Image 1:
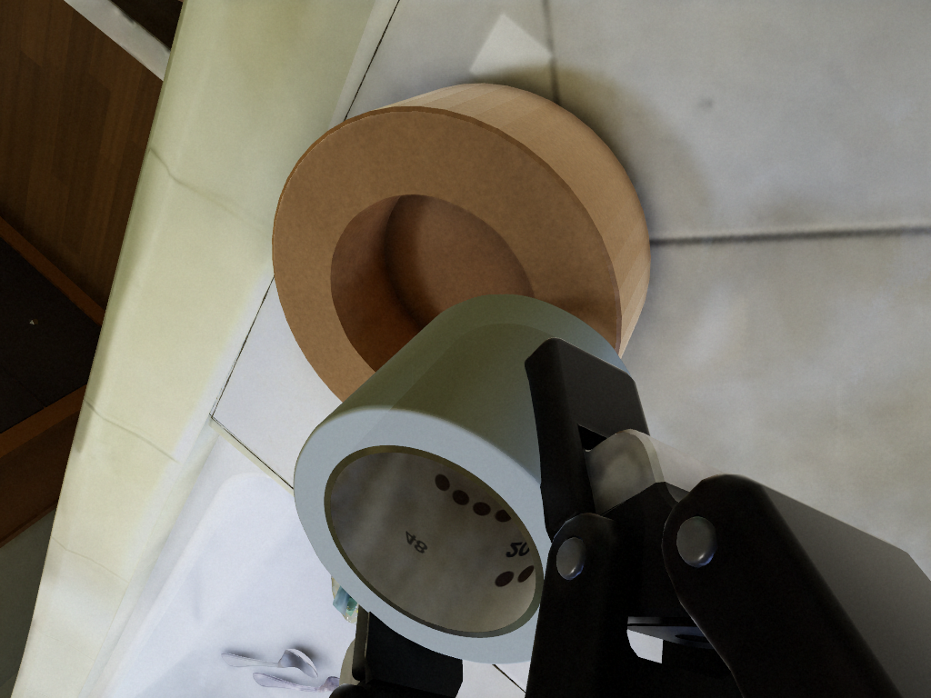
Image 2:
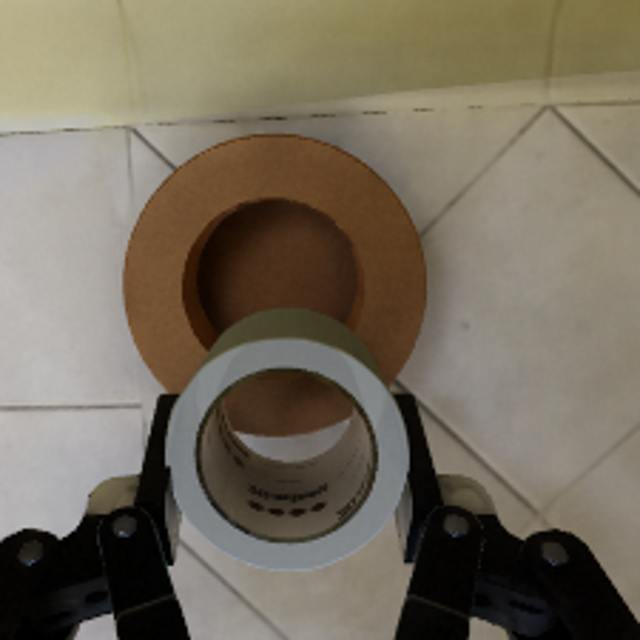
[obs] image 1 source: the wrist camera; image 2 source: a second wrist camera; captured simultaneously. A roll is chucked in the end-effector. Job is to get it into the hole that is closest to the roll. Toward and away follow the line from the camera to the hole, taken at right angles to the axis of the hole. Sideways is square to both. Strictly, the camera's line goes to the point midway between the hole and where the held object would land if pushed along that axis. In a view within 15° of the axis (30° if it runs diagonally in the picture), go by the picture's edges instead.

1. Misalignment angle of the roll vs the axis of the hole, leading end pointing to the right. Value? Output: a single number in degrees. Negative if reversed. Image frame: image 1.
1

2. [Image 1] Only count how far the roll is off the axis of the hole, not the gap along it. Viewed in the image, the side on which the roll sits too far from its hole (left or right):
Right

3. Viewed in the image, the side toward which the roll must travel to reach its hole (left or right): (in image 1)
Left
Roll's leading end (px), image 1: x=519, y=406
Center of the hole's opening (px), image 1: x=428, y=309
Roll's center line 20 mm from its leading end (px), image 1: x=486, y=455
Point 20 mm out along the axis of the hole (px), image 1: x=389, y=344
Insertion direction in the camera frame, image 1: [0.40, -0.46, 0.79]
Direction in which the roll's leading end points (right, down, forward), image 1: [0.40, -0.45, 0.80]
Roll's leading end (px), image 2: x=288, y=399
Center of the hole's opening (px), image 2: x=272, y=290
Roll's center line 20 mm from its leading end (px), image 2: x=287, y=420
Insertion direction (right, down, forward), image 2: [0.07, -0.14, 0.99]
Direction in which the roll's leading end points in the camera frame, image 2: [0.05, -0.13, 0.99]
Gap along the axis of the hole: 12 mm
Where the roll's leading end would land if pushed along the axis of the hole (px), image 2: x=289, y=388
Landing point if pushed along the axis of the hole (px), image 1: x=535, y=380

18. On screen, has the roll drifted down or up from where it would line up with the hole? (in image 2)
Down

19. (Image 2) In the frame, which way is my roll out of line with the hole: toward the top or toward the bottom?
bottom
